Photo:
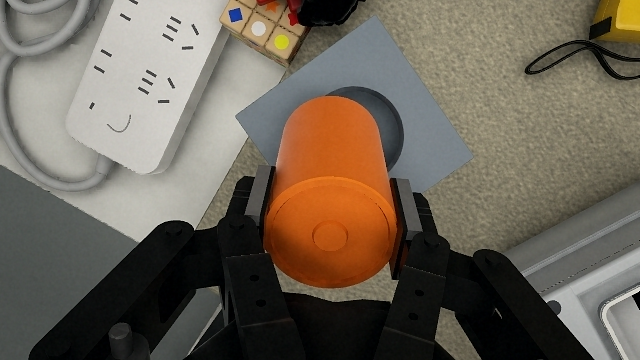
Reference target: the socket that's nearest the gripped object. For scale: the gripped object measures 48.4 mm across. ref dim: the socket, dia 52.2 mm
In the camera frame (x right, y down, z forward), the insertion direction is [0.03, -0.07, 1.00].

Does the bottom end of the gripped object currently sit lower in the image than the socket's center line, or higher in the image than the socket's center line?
lower
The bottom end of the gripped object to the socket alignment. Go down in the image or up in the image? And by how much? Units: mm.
3 mm up
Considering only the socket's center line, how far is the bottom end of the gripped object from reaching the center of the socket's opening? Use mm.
Hard to tell from nearly end-on: roughly 10 to 37 mm. A side view would help.
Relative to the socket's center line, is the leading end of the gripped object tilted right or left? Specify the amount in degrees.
0°
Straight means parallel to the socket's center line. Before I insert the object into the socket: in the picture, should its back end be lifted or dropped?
Lifted
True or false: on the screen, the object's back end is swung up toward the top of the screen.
False
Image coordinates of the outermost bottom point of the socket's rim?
(353,186)
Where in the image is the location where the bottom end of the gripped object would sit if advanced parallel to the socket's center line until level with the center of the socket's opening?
(331,142)
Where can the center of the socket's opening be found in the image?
(353,136)
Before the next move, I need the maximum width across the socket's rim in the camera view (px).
100
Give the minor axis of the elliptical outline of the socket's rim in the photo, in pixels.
98
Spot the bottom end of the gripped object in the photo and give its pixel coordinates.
(331,141)
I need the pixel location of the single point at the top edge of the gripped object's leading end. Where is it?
(331,95)
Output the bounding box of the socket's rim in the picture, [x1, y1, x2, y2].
[304, 86, 403, 185]
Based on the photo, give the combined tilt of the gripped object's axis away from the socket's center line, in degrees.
25
